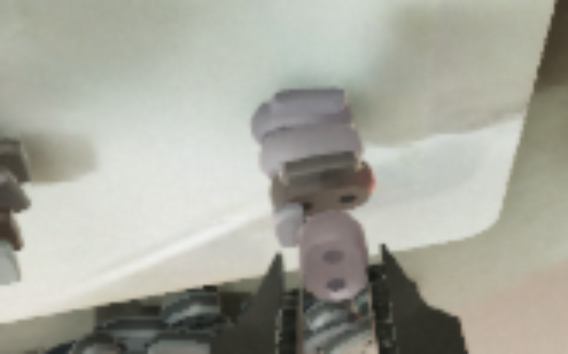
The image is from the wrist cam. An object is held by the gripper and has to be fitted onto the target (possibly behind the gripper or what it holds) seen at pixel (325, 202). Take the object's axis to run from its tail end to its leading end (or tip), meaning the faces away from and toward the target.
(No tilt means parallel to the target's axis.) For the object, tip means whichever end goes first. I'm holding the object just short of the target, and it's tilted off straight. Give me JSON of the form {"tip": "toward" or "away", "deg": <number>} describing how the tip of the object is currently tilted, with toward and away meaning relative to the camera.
{"tip": "away", "deg": 16}
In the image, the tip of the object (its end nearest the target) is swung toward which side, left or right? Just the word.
right
